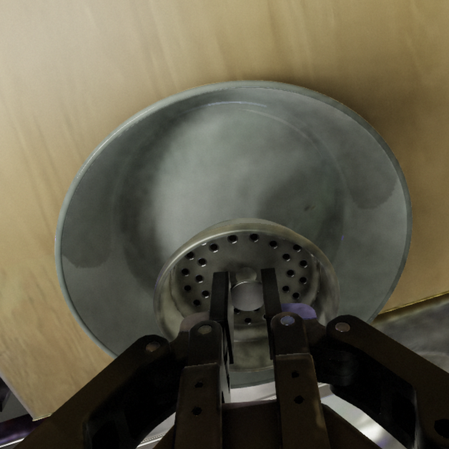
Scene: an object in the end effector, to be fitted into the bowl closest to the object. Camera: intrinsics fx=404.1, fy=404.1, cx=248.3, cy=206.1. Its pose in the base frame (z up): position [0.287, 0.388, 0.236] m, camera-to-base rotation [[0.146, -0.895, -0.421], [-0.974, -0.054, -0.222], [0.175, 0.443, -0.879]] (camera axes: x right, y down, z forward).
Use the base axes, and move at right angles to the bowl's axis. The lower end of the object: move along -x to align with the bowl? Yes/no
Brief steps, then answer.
Move right ≈ 2.2 mm, along [0.37, -0.93, 0.00]
Move farther from the camera ≈ -0.8 mm, along [-0.93, -0.37, 0.00]
x: 2.2 × 0.37 + -0.8 × -0.93 = 1.6 mm
Answer: No
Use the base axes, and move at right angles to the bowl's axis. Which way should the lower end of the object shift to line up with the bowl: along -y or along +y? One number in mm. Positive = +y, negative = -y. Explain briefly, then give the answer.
Move right ≈ 2.2 mm, along [0.37, -0.93, 0.00]
Move farther from the camera ≈ -0.8 mm, along [-0.93, -0.37, 0.00]
y: 2.2 × -0.93 + -0.8 × -0.37 = -1.8 mm
Answer: -1.8
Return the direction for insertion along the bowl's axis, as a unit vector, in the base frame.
[0.00, 0.00, -1.00]
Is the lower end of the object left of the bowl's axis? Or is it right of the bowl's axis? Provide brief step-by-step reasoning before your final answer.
Leading end at [244, 274], bowl at [246, 265]
Gap along the axis ≈ 6.1 mm
Pushed straight in, it lands at [242, 267]
Its miss has a component of 4.5 px left
Scale that way ≈ 2.01 px/mm
Offset = 4.5 / 2.01 = 2.2 mm
Answer: Left
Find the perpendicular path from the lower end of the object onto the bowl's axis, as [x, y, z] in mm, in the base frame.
[1.6, -1.8, 0.0]
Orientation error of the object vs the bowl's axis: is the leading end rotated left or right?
Right
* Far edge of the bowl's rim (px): [279, 378]
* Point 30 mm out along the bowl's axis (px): [258, 304]
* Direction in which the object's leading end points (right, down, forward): [-0.05, -0.46, 0.88]
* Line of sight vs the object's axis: 37 degrees
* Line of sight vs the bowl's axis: 36 degrees
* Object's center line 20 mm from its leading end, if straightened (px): [252, 301]
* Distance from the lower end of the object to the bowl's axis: 2.4 mm
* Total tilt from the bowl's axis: 7 degrees
